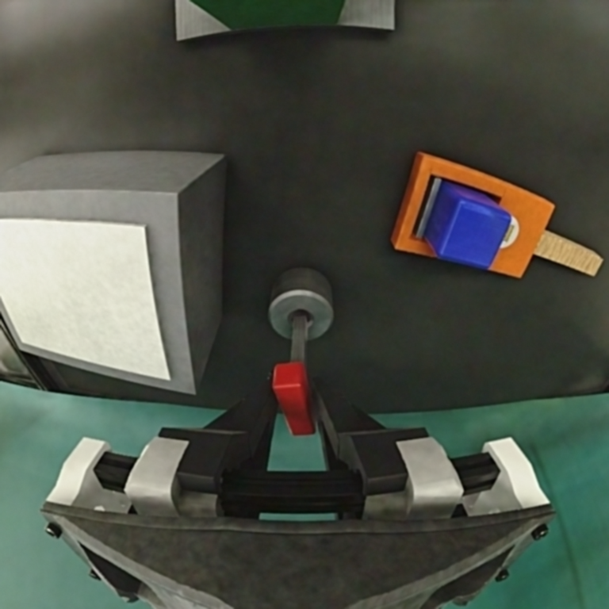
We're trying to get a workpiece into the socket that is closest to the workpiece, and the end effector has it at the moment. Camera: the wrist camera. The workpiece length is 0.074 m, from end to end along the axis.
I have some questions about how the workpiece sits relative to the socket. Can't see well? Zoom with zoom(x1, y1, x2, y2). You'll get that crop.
zoom(270, 280, 370, 380)
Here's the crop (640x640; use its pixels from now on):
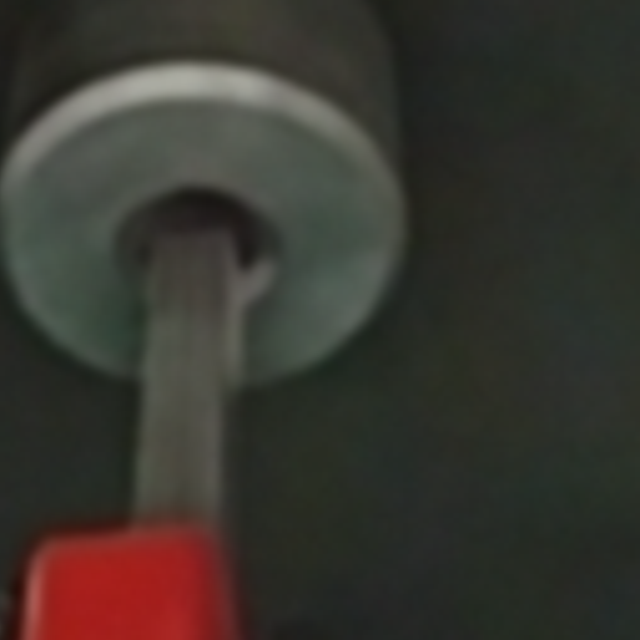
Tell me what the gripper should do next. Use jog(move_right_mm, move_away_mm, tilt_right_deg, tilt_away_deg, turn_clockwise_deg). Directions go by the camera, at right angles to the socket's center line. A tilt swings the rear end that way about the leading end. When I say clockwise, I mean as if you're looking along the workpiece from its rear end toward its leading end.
jog(-0.2, -0.2, 0, 1, 0)
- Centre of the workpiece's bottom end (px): [198, 258]
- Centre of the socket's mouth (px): [197, 251]
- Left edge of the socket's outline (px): [118, 247]
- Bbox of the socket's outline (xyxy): [119, 189, 275, 309]
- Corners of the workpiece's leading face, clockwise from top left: [154, 233], [230, 224], [242, 283], [168, 292]
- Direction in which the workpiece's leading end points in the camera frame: [0.02, -0.60, 0.80]
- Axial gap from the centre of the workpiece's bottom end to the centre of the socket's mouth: 1.0 mm
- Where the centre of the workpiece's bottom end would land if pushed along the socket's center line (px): [199, 252]
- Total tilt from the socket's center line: 1°
